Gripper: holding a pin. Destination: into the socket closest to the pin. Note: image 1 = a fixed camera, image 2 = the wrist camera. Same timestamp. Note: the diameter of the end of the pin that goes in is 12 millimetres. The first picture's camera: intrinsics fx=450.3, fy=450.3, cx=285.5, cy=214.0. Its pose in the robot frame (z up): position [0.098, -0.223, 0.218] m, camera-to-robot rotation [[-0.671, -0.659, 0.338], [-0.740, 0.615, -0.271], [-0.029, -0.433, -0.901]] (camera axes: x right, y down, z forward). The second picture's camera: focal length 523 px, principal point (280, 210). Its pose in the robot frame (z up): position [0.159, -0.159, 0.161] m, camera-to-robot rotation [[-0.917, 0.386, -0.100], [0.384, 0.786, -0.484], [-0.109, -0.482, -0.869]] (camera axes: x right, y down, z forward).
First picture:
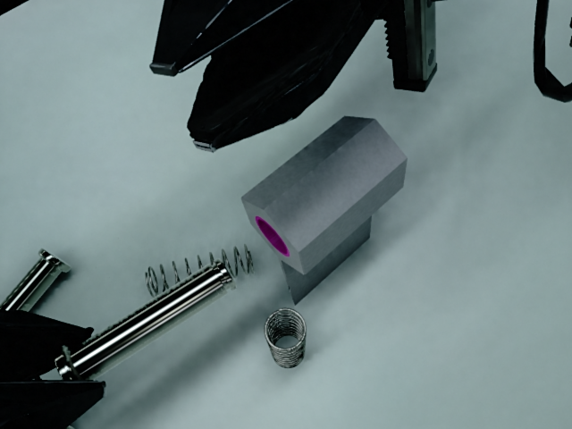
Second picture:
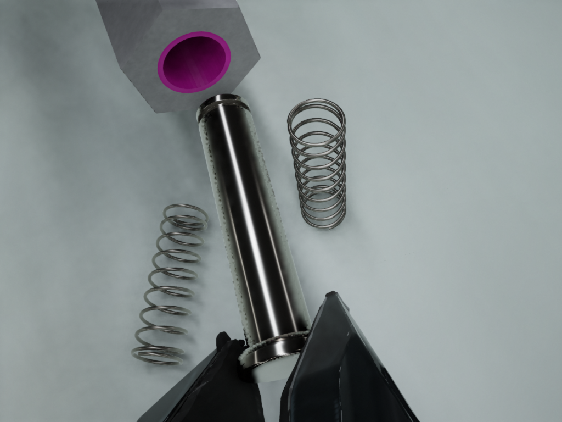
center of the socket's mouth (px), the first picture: (272, 236)
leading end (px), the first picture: (228, 272)
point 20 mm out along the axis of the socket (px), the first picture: (229, 272)
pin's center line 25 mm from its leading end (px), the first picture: (163, 313)
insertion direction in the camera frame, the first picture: [0.74, -0.61, 0.27]
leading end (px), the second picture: (222, 110)
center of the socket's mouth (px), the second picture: (195, 63)
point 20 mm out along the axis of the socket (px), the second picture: (221, 120)
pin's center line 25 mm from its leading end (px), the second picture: (246, 204)
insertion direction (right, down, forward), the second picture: [-0.38, -0.79, 0.48]
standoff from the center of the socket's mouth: 20.4 mm
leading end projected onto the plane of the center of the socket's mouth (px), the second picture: (194, 52)
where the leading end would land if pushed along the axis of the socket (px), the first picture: (273, 234)
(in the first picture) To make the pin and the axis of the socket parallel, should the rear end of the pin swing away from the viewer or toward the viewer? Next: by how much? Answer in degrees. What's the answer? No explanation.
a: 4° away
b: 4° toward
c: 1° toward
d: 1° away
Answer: b
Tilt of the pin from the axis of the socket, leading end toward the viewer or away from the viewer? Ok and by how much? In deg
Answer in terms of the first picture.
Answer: 4° toward
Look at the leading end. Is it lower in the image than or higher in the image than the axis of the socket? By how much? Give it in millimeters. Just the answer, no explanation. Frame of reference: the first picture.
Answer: 0.3 mm higher
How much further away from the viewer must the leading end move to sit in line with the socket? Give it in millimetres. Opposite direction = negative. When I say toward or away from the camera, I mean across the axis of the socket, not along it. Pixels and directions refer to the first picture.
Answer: +3.5
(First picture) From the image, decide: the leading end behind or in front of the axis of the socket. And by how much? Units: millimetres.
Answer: 3.5 mm in front
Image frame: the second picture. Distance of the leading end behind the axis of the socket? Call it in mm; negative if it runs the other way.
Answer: -3.3
